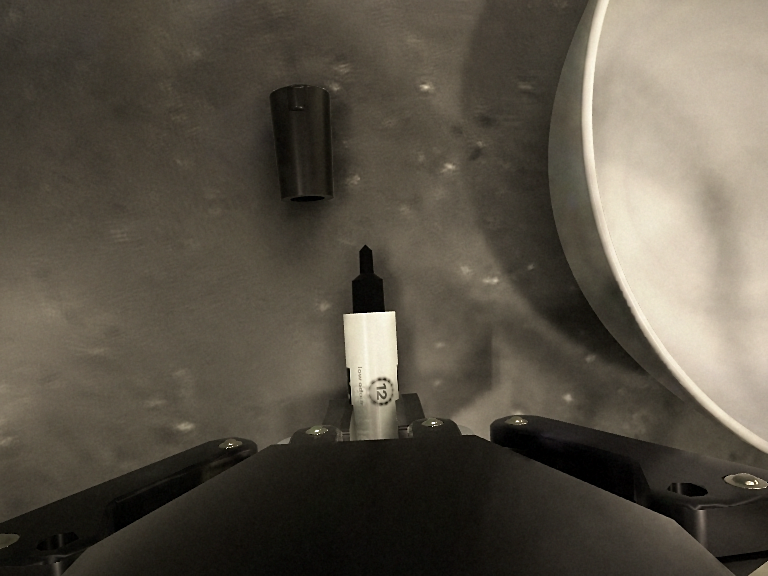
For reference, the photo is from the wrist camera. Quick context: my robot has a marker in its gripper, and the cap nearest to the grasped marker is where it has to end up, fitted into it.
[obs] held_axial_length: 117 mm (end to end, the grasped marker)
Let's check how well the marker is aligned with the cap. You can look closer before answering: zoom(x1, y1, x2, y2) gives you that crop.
zoom(250, 140, 450, 340)
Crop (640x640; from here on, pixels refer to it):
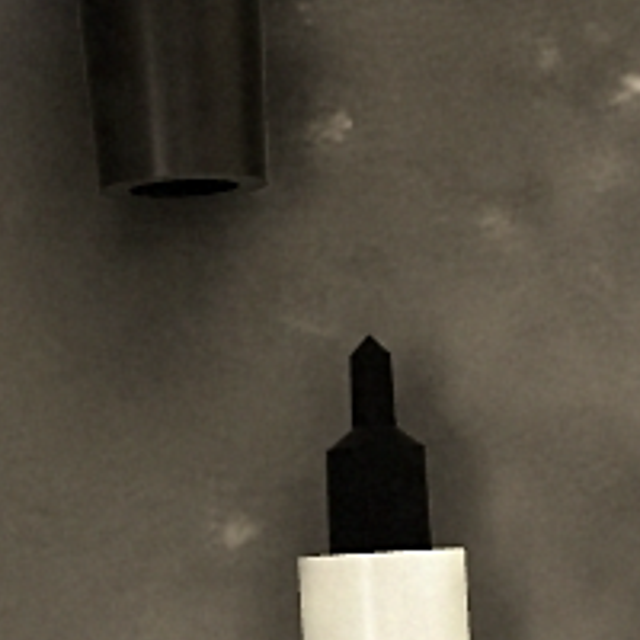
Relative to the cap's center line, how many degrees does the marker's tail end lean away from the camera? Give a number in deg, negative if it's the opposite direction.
-3.3
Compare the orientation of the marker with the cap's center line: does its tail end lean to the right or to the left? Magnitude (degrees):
Left, 1.2°
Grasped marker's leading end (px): (369, 333)
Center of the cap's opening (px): (184, 188)
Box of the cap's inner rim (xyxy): [128, 179, 239, 197]
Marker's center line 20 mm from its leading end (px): (380, 542)
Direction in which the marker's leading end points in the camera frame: [-0.06, -1.00, 0.05]
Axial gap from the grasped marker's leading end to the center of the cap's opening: 15.1 mm
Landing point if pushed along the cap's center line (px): (357, 176)
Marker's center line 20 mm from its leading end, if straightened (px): (384, 542)
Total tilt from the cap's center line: 3.5°
